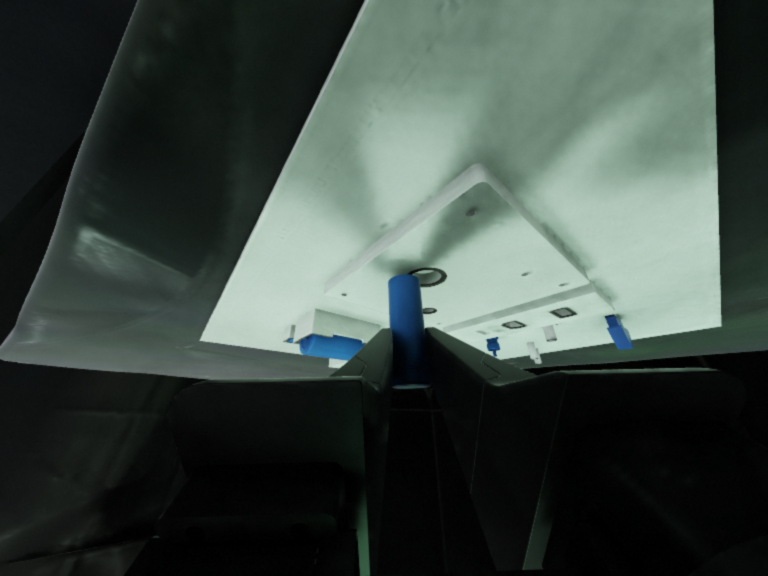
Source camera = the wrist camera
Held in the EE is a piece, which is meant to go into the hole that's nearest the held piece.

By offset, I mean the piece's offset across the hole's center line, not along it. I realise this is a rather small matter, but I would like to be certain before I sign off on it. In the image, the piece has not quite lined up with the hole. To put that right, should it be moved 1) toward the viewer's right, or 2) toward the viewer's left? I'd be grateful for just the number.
1

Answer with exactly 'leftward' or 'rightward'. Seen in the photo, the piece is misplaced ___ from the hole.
leftward

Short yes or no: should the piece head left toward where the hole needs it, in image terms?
No

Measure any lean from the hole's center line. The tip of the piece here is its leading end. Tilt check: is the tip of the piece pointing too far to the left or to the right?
left

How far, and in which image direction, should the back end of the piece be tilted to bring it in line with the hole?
2° to the left

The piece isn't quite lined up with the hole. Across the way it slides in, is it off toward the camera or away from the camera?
toward

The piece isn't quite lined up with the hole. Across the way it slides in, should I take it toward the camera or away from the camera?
away
